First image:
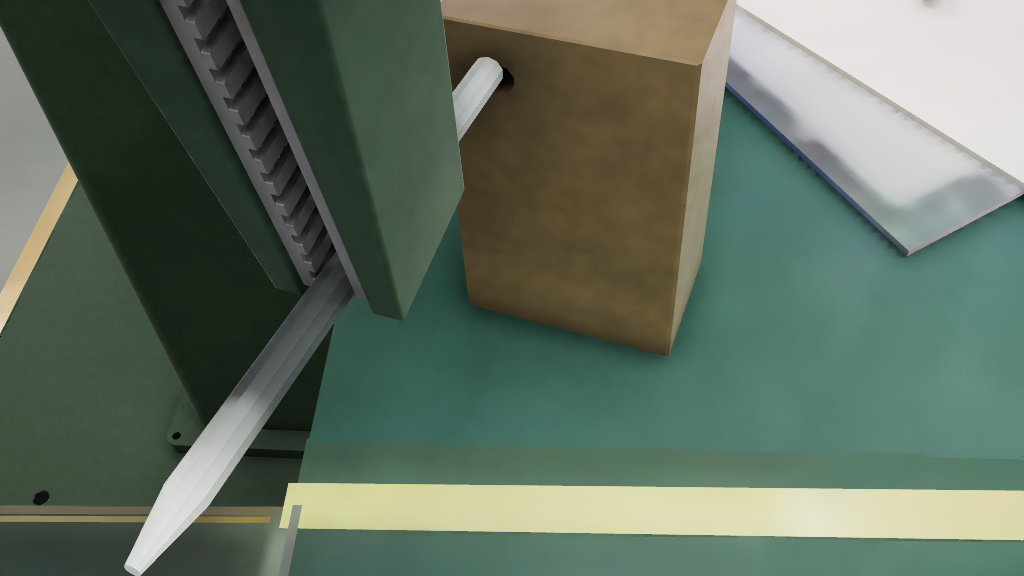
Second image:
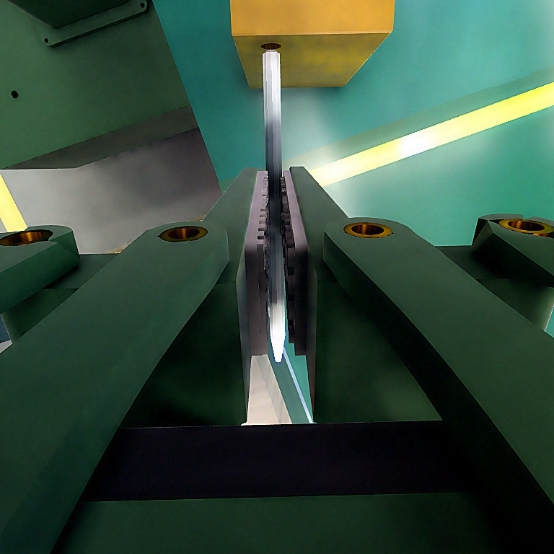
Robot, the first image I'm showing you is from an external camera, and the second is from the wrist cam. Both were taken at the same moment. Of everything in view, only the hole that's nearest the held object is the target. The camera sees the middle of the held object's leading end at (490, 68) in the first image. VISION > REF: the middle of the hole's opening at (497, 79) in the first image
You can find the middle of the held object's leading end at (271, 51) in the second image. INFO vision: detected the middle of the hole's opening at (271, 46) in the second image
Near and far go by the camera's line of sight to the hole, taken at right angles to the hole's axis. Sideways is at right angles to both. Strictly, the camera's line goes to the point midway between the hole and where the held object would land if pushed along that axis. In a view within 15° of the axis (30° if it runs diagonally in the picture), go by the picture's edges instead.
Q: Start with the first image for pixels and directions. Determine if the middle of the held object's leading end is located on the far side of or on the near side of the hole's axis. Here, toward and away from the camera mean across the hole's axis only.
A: near side

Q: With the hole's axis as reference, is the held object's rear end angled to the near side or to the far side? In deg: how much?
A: 5 deg to the near side

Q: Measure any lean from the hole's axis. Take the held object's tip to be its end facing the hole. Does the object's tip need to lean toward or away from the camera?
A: It needs to lean toward the camera.
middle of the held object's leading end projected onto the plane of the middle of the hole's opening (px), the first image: (495, 59)
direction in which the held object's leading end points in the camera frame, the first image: [0.35, -0.66, 0.67]
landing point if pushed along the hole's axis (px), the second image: (270, 42)
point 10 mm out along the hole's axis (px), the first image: (476, 114)
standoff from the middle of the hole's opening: 2.6 mm
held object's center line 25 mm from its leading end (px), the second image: (273, 136)
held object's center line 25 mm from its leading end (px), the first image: (431, 151)

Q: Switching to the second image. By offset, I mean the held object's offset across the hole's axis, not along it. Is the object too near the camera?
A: Yes
